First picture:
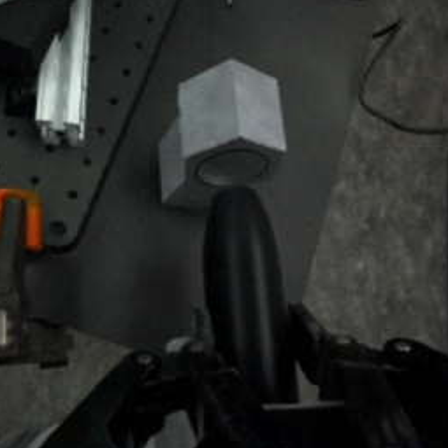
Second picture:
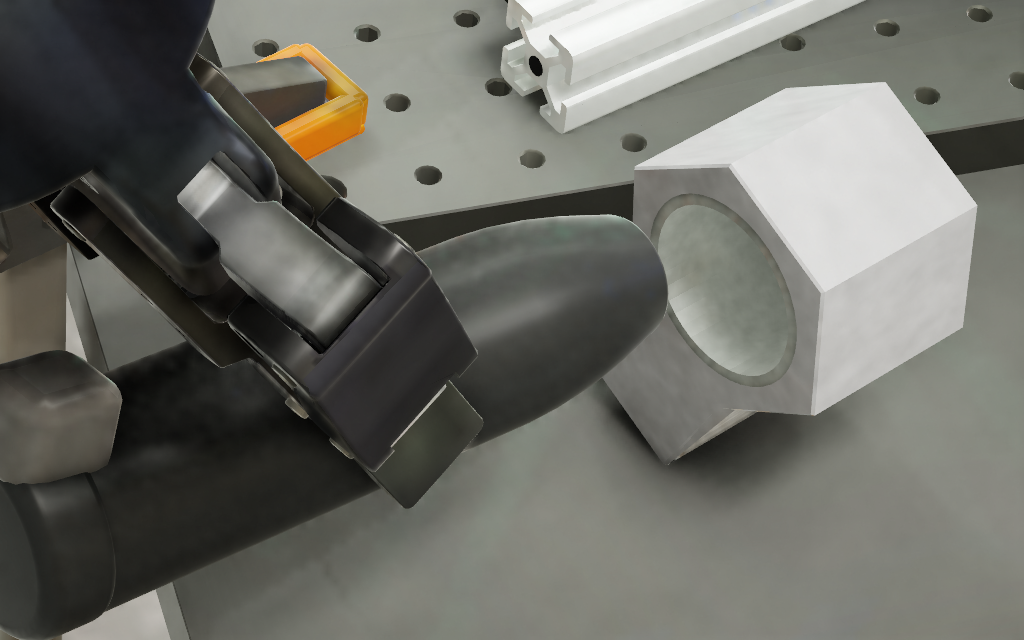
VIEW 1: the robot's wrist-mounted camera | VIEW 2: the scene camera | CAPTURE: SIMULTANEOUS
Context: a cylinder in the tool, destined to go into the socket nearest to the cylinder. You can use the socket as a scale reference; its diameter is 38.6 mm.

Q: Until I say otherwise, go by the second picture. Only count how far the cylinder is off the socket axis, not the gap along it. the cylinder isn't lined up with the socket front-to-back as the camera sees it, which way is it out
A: forward, toward the camera

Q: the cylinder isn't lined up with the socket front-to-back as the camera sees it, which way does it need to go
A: back, away from the camera

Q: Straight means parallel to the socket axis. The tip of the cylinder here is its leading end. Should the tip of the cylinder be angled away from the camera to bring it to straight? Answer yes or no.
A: no

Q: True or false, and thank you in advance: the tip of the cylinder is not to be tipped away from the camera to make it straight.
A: True

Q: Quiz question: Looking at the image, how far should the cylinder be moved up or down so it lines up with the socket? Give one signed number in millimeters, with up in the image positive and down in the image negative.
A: -12.2 mm

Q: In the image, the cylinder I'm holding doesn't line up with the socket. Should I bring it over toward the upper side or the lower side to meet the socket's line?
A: lower

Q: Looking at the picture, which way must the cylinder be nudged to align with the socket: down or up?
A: Down

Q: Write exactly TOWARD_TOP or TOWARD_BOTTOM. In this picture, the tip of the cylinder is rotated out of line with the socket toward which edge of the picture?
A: TOWARD_BOTTOM

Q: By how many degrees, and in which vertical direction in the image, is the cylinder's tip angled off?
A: 4.6° down
